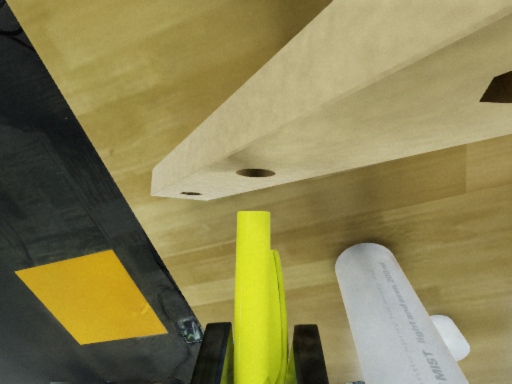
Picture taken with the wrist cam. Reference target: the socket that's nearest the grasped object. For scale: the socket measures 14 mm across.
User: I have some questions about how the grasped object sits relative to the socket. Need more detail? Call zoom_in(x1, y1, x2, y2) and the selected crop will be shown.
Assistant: zoom_in(130, 110, 390, 370)
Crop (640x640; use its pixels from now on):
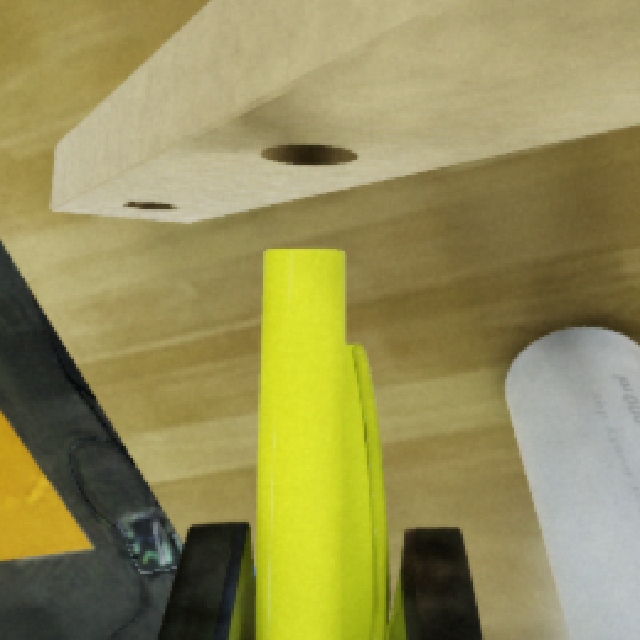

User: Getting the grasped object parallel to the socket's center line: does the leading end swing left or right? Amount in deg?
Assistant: right, 1°

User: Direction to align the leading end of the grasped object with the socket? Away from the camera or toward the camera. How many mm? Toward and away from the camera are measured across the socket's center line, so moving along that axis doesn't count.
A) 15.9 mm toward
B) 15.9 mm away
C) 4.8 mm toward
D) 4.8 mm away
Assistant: D
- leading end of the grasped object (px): (304, 250)
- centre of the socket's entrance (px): (309, 155)
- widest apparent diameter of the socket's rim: 98 px
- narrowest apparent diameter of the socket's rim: 21 px
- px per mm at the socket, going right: 7.0
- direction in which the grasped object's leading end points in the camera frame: [0.00, -0.99, 0.13]
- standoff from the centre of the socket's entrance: 13.8 mm
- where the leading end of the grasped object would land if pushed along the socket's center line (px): (307, 148)
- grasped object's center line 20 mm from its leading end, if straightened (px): (300, 406)
